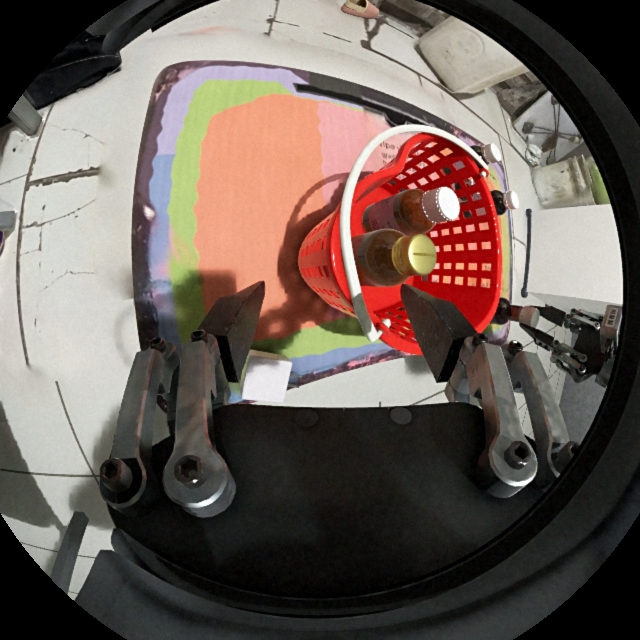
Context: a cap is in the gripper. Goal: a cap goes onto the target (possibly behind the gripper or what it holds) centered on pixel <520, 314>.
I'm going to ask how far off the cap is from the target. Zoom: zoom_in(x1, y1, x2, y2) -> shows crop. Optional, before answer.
zoom_in(480, 240, 580, 340)
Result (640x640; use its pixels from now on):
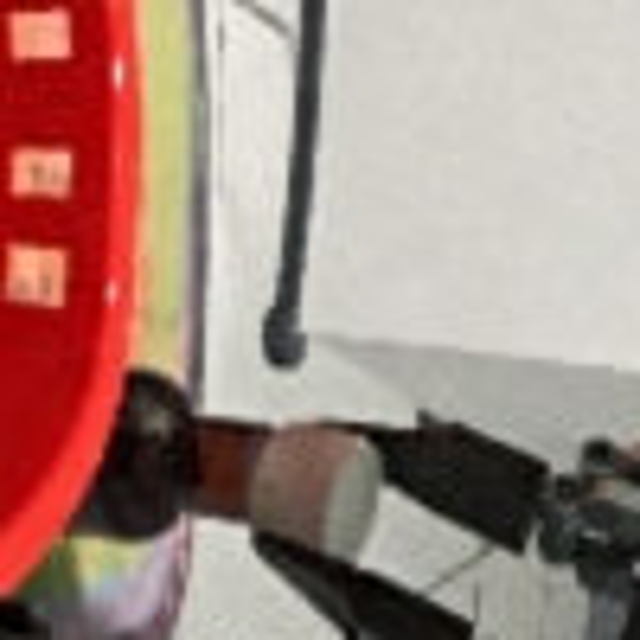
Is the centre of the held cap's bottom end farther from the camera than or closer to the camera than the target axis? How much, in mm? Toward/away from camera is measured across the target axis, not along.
Can't tell exactly from this view: probably between 8.0 mm closer and 9.0 mm farther. A closer look or another angle would help.
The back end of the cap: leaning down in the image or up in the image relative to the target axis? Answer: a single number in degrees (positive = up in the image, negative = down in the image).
-8.4
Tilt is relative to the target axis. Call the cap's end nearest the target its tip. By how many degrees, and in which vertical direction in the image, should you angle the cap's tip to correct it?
8.4° down
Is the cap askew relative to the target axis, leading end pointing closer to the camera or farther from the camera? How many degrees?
3.6° farther
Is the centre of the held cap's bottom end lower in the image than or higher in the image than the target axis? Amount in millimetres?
1.7 mm lower
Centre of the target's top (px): (261, 474)
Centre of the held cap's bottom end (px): (280, 485)
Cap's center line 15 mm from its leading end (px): (332, 503)
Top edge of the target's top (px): (267, 421)
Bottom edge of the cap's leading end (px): (263, 551)
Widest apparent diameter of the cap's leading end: 137 px
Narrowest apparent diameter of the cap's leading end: 54 px
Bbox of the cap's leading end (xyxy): [247, 417, 311, 551]
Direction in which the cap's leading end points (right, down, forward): [-0.30, -0.28, 0.91]
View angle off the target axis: 67.3°
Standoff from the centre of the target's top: 5.9 mm
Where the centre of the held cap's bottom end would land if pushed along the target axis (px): (259, 481)
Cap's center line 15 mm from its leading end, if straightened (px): (335, 494)
